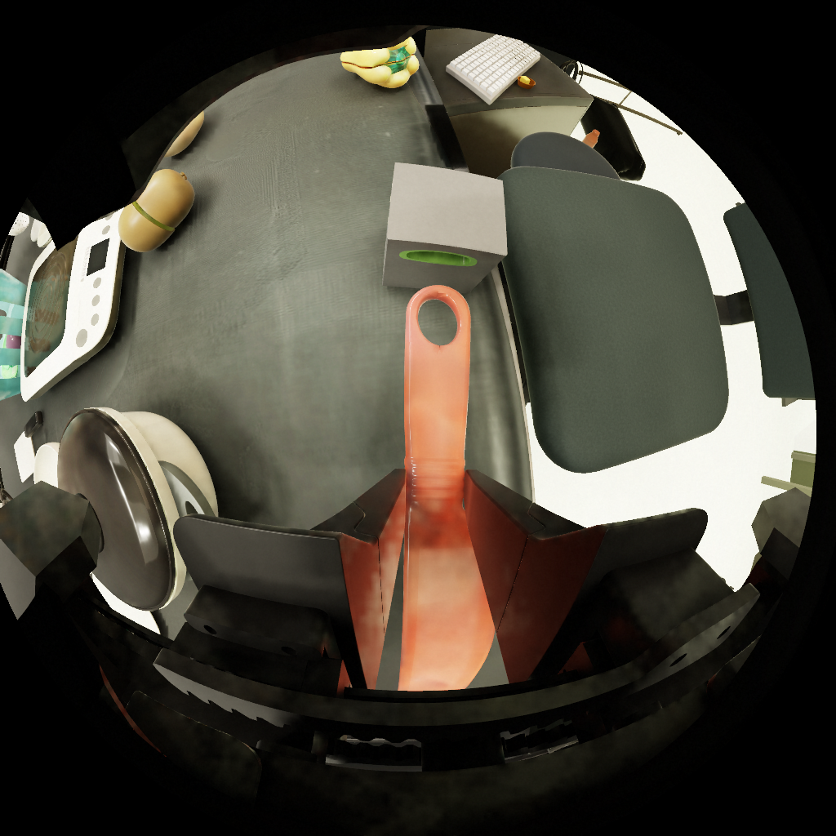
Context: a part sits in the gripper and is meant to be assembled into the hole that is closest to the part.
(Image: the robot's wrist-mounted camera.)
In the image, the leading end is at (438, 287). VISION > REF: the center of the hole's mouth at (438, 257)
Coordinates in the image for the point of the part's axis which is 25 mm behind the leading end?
(439, 349)

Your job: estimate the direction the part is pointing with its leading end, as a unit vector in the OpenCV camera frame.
[0.00, -1.00, 0.01]

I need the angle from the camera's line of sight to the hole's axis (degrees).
64

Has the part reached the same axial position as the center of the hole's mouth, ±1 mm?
No

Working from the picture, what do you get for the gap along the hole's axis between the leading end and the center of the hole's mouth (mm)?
15

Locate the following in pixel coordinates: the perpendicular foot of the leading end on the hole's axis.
(437, 290)

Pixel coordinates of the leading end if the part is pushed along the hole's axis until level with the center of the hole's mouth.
(439, 253)

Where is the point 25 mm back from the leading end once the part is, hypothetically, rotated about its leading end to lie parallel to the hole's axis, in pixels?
(436, 350)

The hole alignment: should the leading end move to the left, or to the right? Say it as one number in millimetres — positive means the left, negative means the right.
0

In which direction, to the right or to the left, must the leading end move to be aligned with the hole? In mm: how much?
0 mm

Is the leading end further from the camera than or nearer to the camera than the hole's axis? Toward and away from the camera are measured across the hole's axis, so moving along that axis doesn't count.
Nearer

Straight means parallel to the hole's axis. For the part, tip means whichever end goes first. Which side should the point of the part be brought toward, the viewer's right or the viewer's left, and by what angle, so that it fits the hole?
The viewer's right, 3°

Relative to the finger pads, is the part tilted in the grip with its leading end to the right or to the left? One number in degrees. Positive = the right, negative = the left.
-1

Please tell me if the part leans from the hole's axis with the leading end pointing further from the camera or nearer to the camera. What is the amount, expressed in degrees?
4° further

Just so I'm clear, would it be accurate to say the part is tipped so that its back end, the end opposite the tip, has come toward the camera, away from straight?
Yes

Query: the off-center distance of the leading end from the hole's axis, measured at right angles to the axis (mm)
4
